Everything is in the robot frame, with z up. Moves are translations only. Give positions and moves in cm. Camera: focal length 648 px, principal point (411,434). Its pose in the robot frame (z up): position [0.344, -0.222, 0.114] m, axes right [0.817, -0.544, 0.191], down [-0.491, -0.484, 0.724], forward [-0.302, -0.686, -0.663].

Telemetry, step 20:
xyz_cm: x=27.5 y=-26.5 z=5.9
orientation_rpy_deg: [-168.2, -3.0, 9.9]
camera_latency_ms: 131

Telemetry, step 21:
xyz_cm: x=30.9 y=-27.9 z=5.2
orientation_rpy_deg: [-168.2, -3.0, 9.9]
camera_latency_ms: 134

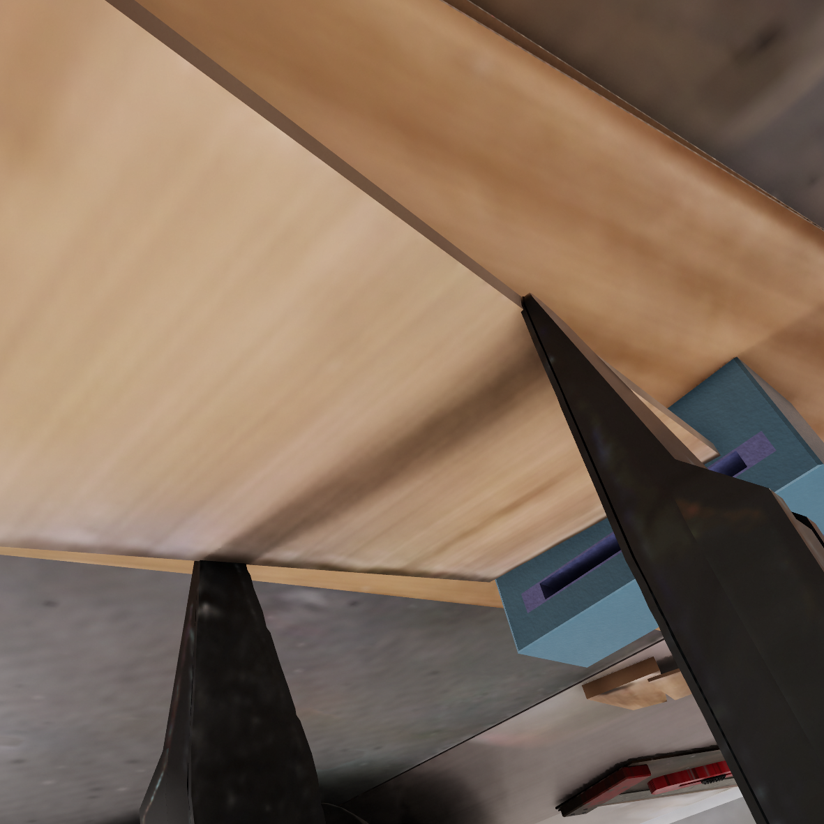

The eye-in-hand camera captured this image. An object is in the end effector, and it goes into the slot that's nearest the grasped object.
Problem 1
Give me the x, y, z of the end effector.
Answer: x=30.9 y=-27.9 z=5.2
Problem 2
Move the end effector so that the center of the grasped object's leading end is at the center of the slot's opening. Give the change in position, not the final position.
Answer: x=0.5 y=-2.4 z=-0.5
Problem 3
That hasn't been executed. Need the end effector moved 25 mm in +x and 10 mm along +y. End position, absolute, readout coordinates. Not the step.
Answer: x=33.4 y=-26.9 z=5.2
